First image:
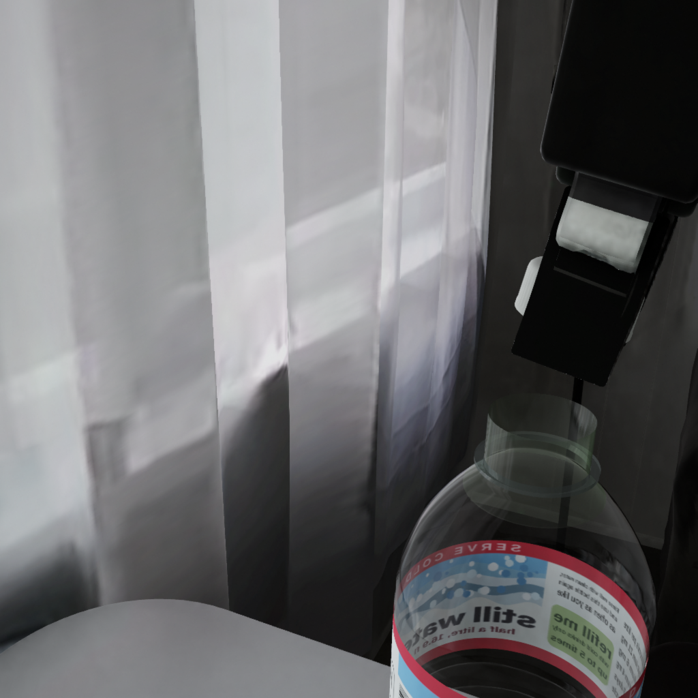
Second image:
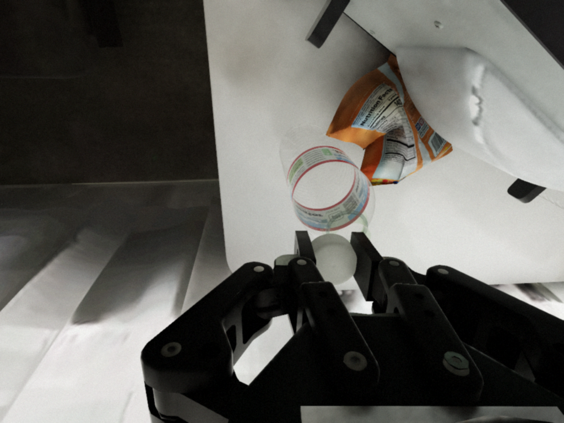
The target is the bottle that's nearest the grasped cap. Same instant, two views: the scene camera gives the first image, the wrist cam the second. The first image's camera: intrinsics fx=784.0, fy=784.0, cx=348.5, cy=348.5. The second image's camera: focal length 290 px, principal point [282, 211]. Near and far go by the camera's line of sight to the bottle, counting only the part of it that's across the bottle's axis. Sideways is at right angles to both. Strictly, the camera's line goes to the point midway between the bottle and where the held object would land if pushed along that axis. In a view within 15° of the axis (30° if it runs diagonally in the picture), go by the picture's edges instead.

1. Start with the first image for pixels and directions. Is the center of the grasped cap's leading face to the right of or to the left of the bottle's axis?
Right
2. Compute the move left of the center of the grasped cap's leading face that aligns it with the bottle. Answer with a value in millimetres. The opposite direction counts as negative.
4.2
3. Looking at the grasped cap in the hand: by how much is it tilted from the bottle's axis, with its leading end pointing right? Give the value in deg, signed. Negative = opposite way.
-11
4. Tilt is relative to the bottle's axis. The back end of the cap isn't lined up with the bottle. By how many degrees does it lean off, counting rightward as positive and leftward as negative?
+11°
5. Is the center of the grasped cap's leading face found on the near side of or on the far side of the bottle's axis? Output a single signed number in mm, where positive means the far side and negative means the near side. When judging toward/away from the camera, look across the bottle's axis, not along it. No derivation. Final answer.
18.4
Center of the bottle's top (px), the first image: [536, 458]
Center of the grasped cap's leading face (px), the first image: [572, 319]
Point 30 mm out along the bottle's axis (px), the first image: [550, 336]
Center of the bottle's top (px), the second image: [347, 229]
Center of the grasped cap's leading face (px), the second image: [329, 255]
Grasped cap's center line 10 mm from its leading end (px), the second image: [332, 264]
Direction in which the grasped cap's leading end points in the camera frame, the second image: [-0.03, -0.33, 0.94]
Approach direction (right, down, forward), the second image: [-0.08, -0.50, 0.86]
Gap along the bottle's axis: 28.2 mm
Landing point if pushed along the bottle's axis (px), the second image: [319, 228]
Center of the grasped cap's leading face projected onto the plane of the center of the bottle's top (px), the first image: [558, 426]
